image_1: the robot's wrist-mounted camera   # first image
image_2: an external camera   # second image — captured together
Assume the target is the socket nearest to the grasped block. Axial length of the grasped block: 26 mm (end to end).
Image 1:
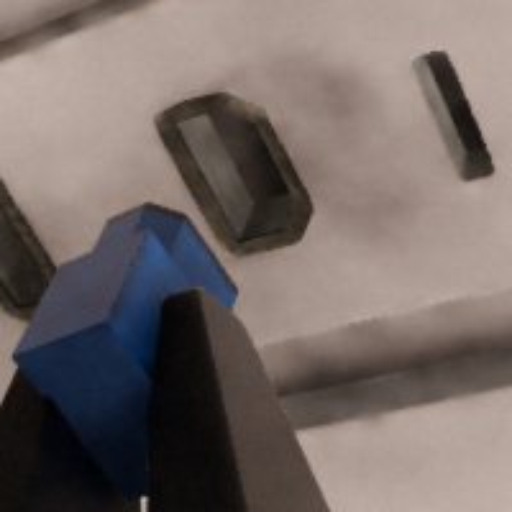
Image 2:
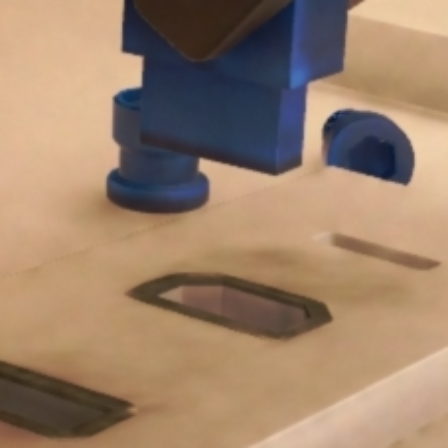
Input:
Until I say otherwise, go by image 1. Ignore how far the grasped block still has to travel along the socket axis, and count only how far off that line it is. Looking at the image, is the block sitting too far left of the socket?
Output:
Yes

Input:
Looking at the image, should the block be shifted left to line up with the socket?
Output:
No

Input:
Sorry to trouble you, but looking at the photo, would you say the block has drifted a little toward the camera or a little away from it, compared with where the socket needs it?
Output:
away

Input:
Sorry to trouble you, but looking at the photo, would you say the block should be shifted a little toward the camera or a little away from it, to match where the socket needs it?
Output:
toward

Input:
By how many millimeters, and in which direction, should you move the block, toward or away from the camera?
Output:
1.8 mm toward the camera
